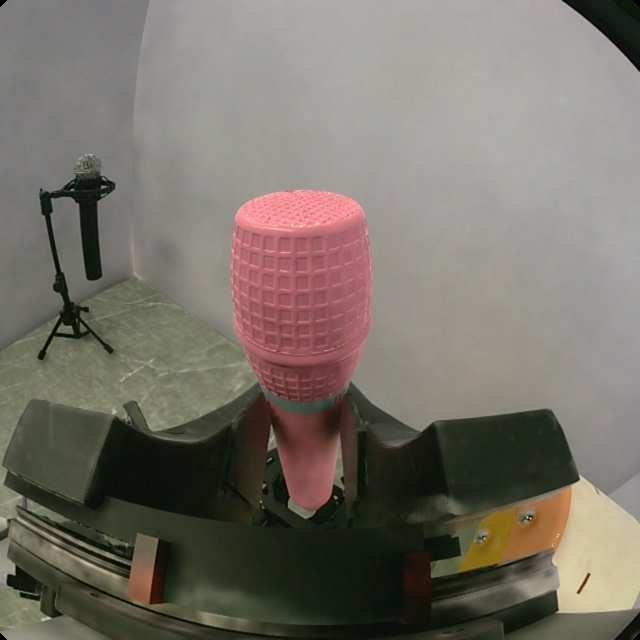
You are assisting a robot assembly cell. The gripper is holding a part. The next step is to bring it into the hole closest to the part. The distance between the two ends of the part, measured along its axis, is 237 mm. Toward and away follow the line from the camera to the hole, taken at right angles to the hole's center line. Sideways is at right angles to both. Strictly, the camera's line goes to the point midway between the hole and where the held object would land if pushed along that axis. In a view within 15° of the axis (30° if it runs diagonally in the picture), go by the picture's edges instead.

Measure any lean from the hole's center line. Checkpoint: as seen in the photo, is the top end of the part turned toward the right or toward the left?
left

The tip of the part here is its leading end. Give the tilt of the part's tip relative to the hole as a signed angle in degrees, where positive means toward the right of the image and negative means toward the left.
+10.2°

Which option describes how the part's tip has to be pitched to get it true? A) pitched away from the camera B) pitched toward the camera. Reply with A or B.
B

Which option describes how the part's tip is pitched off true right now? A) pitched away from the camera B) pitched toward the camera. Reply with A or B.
A

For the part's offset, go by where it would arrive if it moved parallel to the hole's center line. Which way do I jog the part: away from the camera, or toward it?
away

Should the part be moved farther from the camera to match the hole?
Yes

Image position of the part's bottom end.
(310, 502)

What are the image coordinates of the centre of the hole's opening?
(302, 504)

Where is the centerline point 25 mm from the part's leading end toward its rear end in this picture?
(310, 493)

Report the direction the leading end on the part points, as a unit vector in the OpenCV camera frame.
[-0.01, 0.78, 0.63]

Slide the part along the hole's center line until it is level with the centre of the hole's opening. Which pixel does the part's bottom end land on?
(305, 511)
